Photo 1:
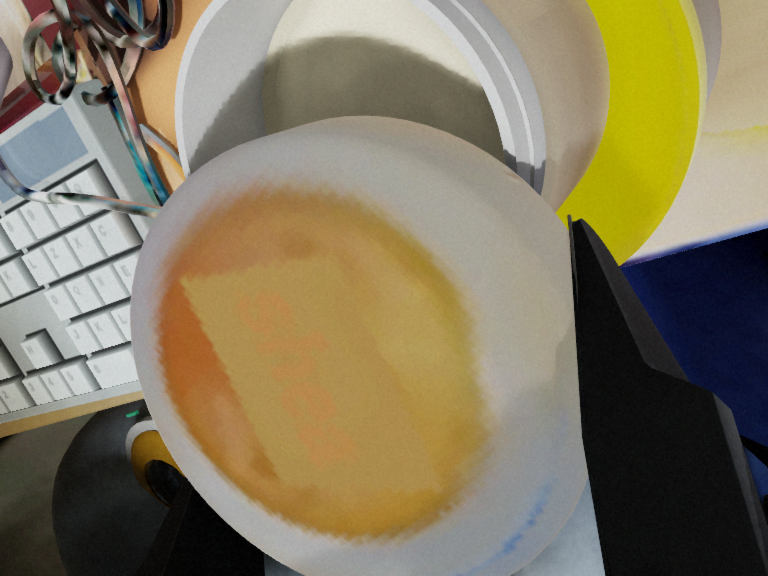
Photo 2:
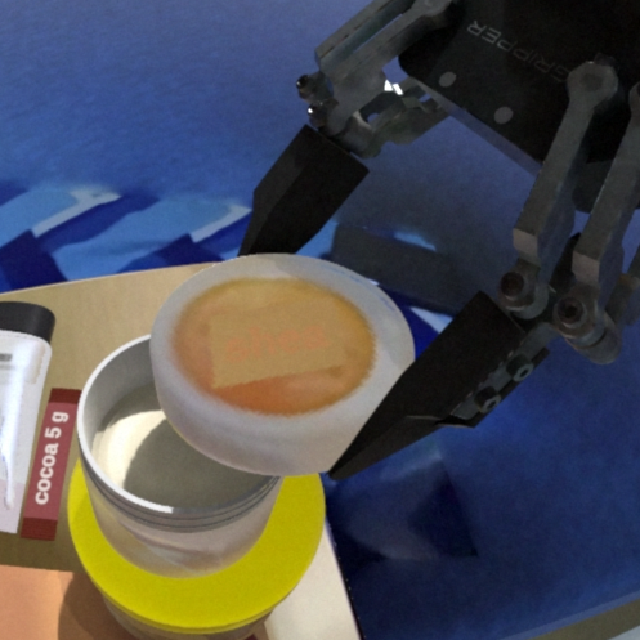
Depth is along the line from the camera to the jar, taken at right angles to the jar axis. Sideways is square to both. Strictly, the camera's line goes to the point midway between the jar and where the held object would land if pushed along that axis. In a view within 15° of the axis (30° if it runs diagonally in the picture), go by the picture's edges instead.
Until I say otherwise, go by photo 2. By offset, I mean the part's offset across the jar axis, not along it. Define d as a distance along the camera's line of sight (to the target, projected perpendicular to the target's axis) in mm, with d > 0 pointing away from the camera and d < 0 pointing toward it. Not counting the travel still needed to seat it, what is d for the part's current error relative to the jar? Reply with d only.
11
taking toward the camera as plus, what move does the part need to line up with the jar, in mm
+11 mm
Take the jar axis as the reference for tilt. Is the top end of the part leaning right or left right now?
Left
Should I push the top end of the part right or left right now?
Right
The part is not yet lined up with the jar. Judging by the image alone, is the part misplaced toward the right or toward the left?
Toward the right
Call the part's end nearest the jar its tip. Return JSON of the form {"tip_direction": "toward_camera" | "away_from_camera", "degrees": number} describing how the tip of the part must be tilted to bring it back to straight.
{"tip_direction": "away_from_camera", "degrees": 5}
